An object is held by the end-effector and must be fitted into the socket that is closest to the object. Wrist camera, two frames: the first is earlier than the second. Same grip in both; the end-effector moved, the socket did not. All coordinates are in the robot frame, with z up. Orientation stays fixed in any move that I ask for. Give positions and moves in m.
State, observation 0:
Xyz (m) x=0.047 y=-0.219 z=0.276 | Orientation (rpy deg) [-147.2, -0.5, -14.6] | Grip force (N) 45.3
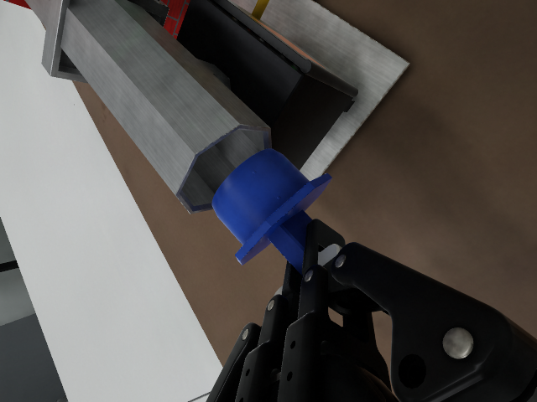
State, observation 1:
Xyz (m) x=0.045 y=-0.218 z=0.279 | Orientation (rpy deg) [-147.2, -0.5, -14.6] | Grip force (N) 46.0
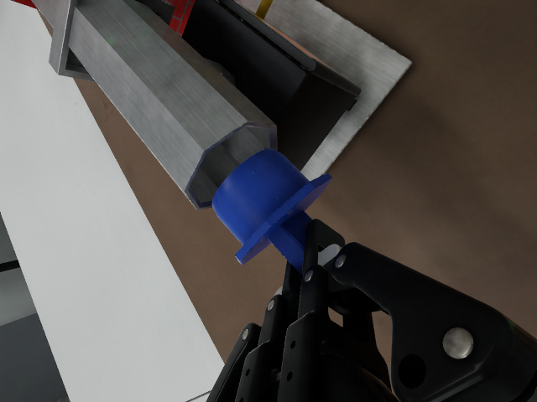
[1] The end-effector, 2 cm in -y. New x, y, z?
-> x=0.045 y=-0.238 z=0.279
